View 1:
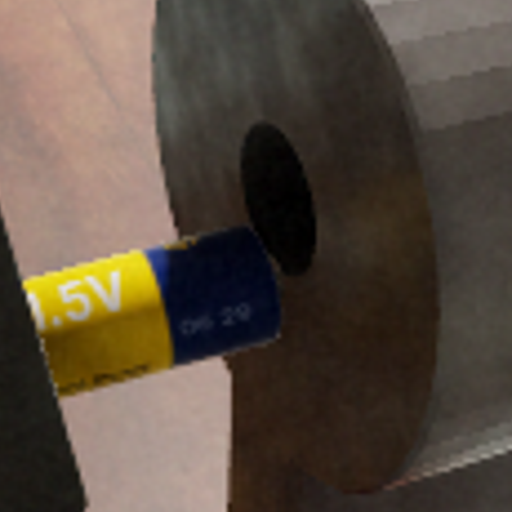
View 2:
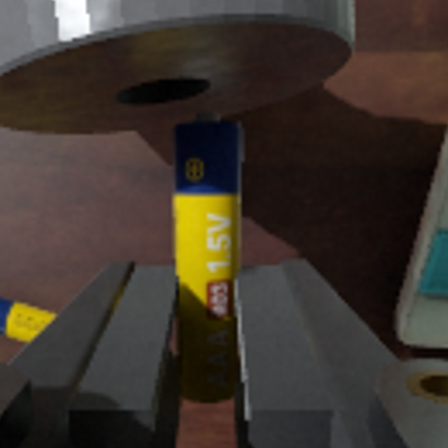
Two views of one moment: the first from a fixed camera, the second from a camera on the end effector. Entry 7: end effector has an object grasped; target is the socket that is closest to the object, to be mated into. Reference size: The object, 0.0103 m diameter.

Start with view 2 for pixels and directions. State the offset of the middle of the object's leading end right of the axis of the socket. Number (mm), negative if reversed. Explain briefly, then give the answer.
Leading end at (207, 112), socket at (162, 92)
Gap along the axis ≈ 2.9 mm
Pushed straight in, it lands at (204, 91)
Its miss has a component of 42.0 px right
Scale that way ≈ 6.97 px/mm
Offset = 42.0 / 6.97 = 6.0 mm
So: 6.0
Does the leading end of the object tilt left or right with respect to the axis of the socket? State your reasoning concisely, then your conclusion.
Leading end at (207, 112)
30 mm back along its center line: (207, 314)
If it were straight, that would be at (231, 316)
The difference has a component of 23.8 px left
At about 6.15 px/mm, that's 23.8 / 6.15 = 3.9 mm
Its back end leans asin(3.9 / 30) = 7° that way, so its leading end points right
So: right
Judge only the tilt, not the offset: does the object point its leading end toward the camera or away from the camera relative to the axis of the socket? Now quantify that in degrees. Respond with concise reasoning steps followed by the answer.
If it were straight, the object would be seen about 79° from end-on
It's seen about 86° from end-on
Its back end leans 86 - 79 = 7° away from the camera, so its leading end points toward the camera
So: toward, 7°
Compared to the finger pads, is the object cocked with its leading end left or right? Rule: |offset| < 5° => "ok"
ok
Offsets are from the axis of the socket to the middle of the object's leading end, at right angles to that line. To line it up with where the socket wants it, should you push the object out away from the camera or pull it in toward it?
Pull in
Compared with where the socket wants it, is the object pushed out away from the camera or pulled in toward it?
Pushed out
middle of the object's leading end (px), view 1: (278, 277)
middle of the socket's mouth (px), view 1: (277, 199)
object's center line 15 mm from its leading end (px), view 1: (110, 321)
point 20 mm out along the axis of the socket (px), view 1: (64, 252)
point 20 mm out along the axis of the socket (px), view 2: (182, 238)
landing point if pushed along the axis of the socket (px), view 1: (308, 269)
